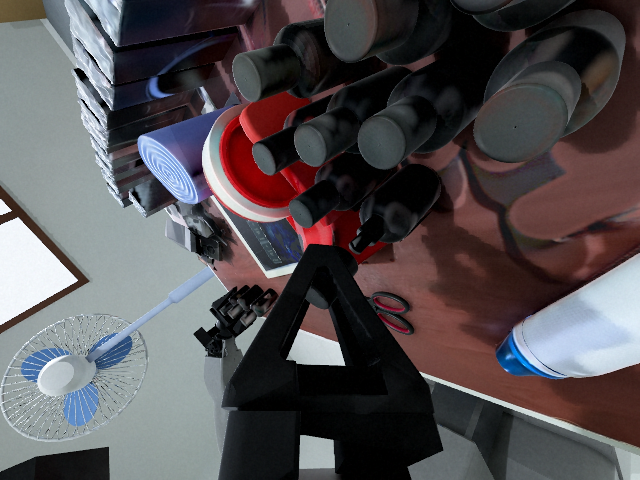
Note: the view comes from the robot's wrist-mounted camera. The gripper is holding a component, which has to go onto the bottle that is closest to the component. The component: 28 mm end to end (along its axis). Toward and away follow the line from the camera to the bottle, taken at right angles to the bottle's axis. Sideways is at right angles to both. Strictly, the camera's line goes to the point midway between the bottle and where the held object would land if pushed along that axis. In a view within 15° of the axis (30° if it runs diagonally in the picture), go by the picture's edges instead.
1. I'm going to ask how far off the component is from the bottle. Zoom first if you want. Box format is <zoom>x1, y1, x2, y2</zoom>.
<zoom>290, 210, 390, 310</zoom>
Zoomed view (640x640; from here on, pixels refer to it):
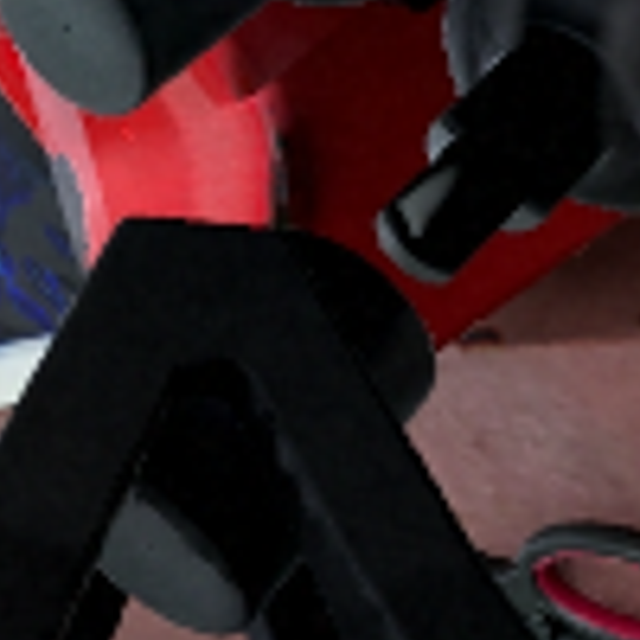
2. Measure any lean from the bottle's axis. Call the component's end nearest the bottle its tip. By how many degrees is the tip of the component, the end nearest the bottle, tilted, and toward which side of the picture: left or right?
3.4° to the left
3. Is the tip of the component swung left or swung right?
It's swung left.
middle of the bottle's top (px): [415, 244]
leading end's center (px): [337, 319]
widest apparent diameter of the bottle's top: 100 px
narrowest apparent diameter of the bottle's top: 58 px
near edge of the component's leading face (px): [386, 270]
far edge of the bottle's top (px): [395, 264]
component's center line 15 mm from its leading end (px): [239, 433]
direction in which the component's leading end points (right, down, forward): [0.59, -0.59, 0.55]
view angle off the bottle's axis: 53.9 degrees
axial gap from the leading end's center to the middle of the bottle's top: 11.6 mm
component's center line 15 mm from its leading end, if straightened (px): [230, 427]
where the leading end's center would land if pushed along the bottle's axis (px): [412, 244]
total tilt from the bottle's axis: 3.7 degrees
